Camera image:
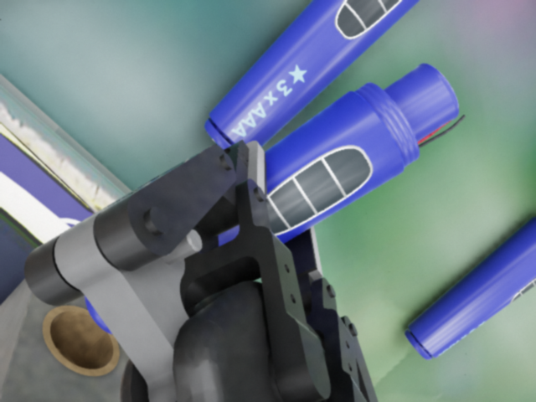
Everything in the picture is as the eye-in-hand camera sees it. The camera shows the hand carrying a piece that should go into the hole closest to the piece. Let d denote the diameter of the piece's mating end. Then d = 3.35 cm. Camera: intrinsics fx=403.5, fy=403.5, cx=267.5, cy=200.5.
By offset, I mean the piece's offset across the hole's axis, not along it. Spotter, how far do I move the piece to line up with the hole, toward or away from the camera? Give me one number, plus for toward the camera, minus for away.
-15.2 mm

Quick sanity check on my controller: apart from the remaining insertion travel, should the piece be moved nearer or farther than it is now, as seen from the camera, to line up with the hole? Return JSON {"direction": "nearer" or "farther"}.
{"direction": "farther"}

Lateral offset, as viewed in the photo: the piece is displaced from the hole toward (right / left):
Left

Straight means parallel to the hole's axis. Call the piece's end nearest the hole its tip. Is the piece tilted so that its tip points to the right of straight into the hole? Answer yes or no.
no

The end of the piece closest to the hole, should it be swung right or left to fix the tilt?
It should be swung right.

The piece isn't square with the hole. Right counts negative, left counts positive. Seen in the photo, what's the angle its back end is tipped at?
-12°
